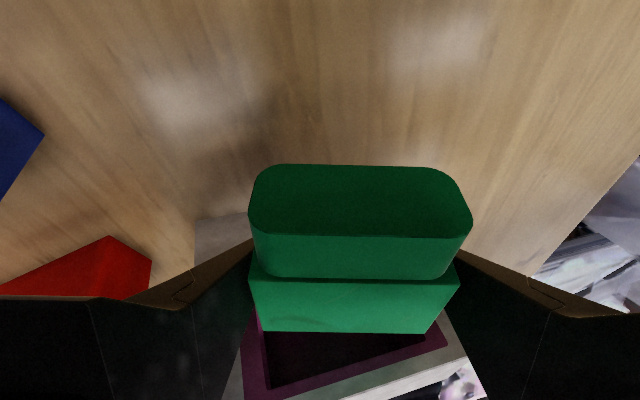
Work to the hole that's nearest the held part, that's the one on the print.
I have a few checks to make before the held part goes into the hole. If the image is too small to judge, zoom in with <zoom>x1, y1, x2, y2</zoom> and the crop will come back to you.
<zoom>170, 50, 520, 400</zoom>
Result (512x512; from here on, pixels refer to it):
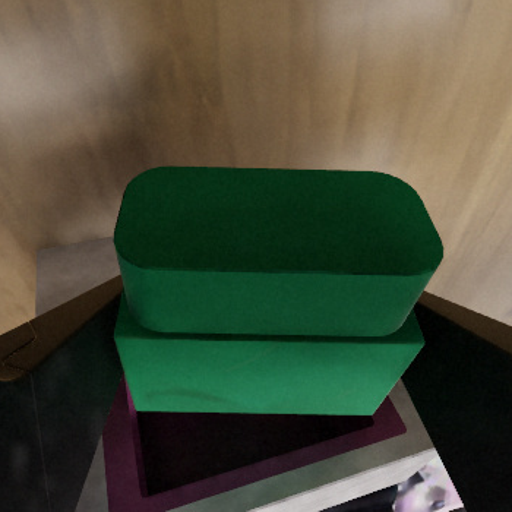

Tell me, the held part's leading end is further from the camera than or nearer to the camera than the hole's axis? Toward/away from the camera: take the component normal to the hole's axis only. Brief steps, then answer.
Leading end at (252, 357), hole at (245, 396)
Gap along the axis ≈ 10.5 mm
Pushed straight in, it lands at (249, 373)
Its miss has a component of 23.2 px further from the camera
Scale that way ≈ 3.25 px/mm
Offset = 23.2 / 3.25 = 7.1 mm
Answer: Further

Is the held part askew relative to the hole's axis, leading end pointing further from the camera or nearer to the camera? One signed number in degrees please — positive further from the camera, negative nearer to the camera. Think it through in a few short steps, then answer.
Leading end at (252, 357)
50 mm back along its center line: (271, 242)
If it were straight, that would be at (271, 242)
The difference has a component of 0.4 px further from the camera
At about 3.61 px/mm, that's 0.4 / 3.61 = 0.1 mm
Its back end leans asin(0.1 / 50) = 0° that way
Answer: 0

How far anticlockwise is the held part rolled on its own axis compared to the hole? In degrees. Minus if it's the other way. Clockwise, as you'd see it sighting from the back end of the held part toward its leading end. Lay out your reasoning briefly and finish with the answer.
Across its leading end, its midline runs from (142, 355) to (360, 359)
Matched to the hole, that would run from (142, 386) to (350, 332)
So it's rolled about 16° clockwise
Answer: -16
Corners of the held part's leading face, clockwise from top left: (149, 308), (349, 313), (374, 415), (134, 411)
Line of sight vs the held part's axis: 27°
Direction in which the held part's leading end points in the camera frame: [-0.02, 0.71, 0.71]
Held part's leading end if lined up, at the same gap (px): (247, 381)
